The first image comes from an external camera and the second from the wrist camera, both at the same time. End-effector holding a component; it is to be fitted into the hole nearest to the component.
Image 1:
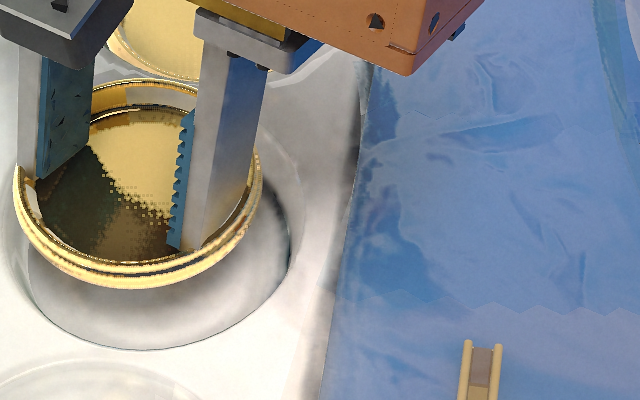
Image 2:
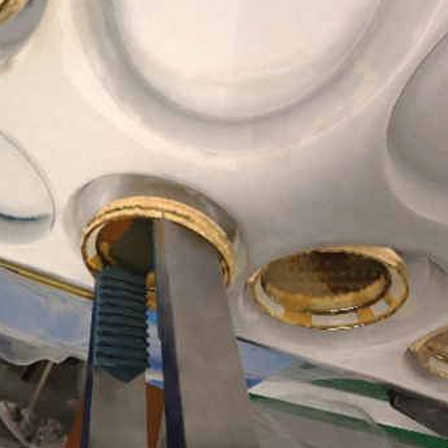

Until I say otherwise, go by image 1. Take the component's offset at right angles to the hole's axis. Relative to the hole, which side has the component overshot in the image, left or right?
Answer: Left
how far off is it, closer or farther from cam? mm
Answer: farther, 4.9 mm
